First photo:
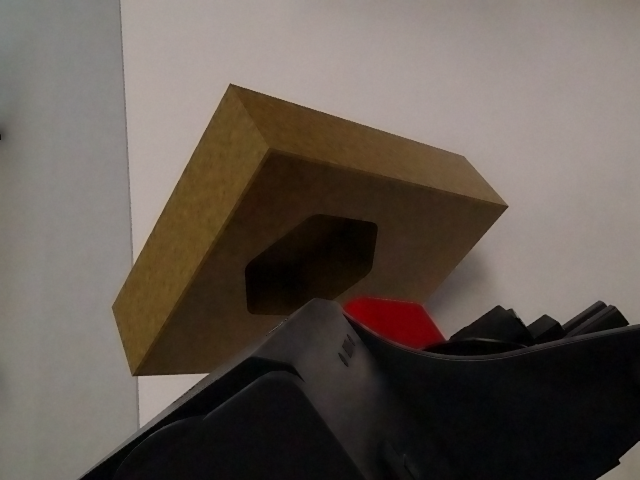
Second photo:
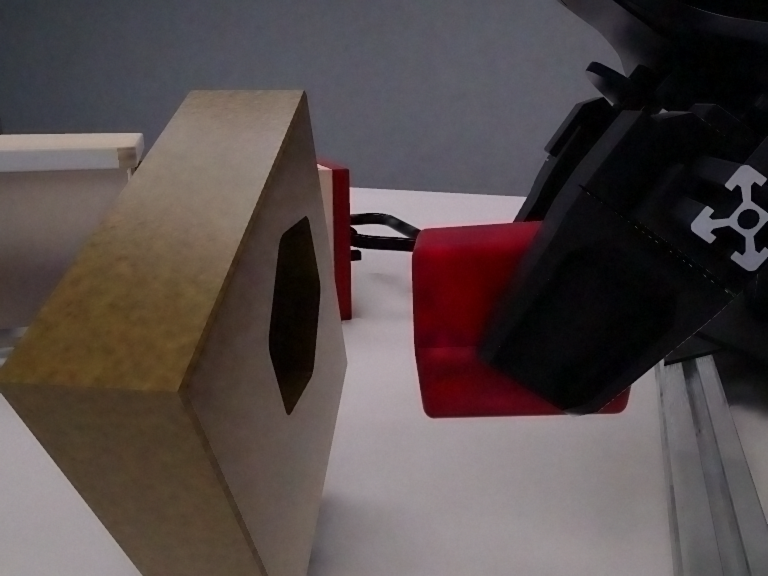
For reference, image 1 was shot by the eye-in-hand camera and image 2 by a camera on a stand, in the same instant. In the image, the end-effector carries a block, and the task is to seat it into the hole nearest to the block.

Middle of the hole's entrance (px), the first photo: (312, 269)

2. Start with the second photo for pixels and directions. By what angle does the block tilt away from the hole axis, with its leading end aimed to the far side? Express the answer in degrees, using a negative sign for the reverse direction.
1
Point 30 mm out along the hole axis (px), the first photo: (358, 349)
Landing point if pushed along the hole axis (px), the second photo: (297, 316)
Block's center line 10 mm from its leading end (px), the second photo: (465, 319)

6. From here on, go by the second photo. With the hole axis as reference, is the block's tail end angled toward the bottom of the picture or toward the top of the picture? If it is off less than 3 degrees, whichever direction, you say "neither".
Up

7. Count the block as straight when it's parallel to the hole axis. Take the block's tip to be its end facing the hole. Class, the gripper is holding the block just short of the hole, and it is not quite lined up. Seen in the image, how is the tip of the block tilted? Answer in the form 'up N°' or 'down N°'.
down 5°
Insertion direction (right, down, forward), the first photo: [-0.42, -0.69, 0.59]
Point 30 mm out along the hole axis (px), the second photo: (428, 318)

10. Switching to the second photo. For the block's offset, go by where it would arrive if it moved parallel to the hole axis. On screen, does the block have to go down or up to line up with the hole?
Up

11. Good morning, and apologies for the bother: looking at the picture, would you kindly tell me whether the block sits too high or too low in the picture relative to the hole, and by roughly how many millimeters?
Too low, by 0.8 mm
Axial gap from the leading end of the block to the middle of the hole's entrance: 28.1 mm
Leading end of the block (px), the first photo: (354, 346)
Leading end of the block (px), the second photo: (420, 321)
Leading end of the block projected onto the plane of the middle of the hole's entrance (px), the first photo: (311, 271)
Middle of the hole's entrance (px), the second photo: (298, 312)

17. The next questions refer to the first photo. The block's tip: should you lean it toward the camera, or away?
toward

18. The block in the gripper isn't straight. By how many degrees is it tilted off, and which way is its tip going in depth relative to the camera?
5°, tip away from the camera
